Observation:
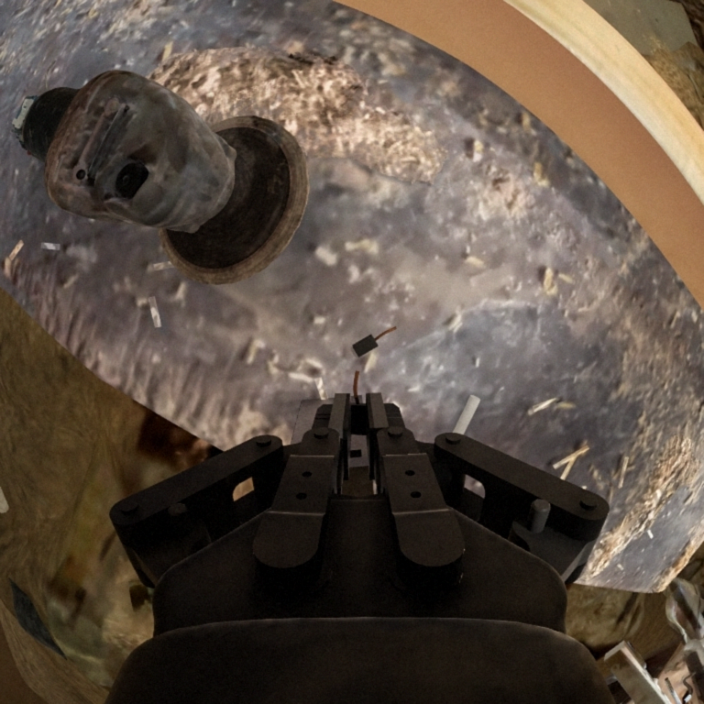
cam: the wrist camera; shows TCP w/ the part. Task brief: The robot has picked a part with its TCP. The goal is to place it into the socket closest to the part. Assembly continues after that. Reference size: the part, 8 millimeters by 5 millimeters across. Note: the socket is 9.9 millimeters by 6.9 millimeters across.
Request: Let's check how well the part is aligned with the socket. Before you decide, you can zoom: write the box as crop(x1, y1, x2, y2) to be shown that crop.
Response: crop(310, 370, 420, 480)
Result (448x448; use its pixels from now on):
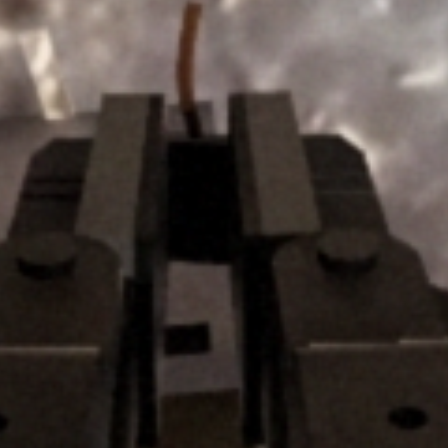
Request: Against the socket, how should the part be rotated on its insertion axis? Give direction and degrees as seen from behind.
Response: Anticlockwise 14°
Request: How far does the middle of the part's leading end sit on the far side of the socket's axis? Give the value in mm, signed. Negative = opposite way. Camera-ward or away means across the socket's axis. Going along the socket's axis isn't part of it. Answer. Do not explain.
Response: 0
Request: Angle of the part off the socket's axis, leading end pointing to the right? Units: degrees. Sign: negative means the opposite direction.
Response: -4
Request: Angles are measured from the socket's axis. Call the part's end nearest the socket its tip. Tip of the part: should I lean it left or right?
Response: Right.
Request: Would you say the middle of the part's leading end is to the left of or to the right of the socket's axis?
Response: right
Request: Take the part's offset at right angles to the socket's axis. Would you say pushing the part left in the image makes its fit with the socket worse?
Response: No
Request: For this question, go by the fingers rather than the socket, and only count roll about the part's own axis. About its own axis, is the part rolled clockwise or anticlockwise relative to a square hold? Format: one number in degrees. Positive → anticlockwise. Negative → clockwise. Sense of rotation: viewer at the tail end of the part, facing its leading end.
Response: -12
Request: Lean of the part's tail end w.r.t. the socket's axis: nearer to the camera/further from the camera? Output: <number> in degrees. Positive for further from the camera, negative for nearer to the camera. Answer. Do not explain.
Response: 10
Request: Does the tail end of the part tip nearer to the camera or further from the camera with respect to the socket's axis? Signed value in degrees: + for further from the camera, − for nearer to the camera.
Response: 10
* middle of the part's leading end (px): (198, 257)
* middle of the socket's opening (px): (168, 340)
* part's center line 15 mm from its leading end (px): (196, 128)
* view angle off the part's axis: 72°
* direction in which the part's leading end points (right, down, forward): [0.02, 1.00, 0.09]
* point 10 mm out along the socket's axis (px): (160, 266)
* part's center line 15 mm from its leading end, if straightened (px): (187, 136)
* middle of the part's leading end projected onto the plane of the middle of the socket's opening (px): (205, 338)
